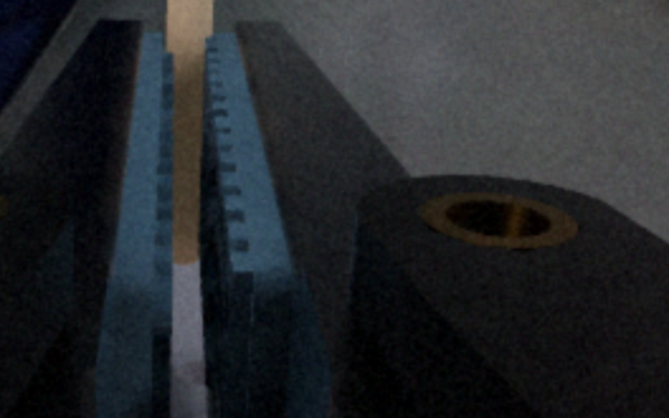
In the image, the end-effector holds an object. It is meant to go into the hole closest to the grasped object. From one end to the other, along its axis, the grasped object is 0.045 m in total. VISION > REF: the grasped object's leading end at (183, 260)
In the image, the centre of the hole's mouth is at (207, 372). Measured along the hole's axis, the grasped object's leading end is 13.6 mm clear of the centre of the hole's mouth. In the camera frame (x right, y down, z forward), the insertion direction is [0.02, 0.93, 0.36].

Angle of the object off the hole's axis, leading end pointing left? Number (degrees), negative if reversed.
1

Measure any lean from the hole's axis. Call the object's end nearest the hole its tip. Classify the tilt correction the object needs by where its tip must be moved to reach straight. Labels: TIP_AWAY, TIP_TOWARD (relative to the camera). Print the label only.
TIP_TOWARD

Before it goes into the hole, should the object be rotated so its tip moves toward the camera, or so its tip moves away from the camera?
It should be rotated so its tip moves toward the camera.

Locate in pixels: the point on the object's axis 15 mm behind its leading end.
(186, 127)

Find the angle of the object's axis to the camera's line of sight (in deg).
65

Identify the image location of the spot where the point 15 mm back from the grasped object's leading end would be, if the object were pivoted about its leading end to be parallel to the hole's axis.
(183, 124)

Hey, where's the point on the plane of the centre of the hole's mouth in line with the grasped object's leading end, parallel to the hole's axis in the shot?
(183, 372)
